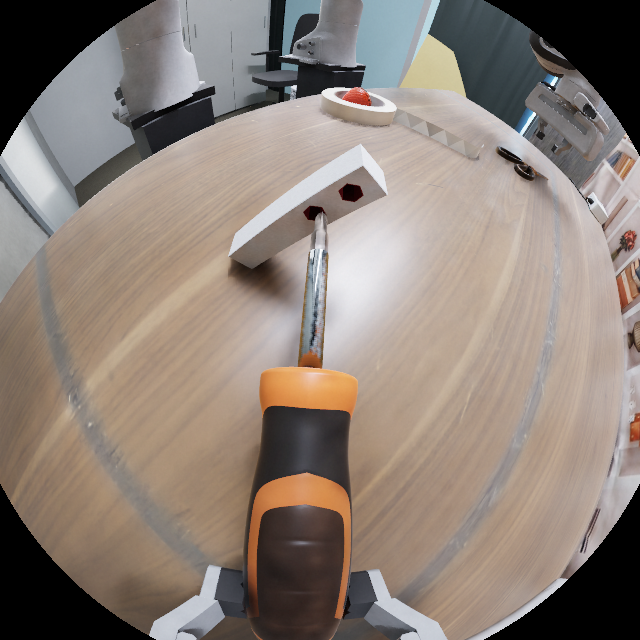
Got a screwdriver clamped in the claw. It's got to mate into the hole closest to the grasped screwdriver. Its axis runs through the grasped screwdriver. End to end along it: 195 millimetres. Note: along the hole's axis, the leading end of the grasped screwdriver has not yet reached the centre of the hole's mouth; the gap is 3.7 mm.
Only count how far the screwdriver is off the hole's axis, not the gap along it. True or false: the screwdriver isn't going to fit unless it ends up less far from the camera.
False
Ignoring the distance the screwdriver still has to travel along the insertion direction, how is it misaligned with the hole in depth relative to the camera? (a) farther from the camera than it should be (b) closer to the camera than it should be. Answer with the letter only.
b
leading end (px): [321, 213]
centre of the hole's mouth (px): [314, 213]
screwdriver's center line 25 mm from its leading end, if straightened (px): [318, 255]
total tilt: 0.2°
